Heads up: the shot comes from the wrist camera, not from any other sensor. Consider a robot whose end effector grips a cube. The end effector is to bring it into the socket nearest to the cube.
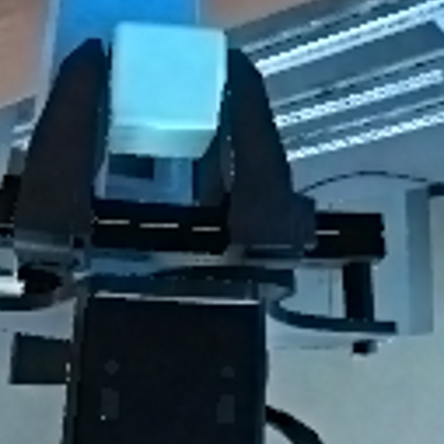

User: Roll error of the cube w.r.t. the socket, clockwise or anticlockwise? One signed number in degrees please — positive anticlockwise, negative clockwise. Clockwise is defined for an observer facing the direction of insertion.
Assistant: 0.8
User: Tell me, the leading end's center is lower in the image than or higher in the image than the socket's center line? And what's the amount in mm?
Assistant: lower, 0.6 mm
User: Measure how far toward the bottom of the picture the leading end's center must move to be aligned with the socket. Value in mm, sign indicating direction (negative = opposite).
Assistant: -0.6
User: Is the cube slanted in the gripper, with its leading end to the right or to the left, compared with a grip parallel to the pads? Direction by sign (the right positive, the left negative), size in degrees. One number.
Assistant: 0.0
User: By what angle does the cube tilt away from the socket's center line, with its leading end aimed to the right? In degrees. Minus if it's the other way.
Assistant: 13.8
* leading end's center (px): [159, 109]
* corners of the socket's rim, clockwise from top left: [77, 68], [174, 86], [169, 182], [66, 167]
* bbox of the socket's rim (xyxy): [66, 68, 174, 182]
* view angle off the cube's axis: 19.2°
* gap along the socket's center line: 16.5 mm
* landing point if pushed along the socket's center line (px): [140, 128]
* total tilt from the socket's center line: 13.9°
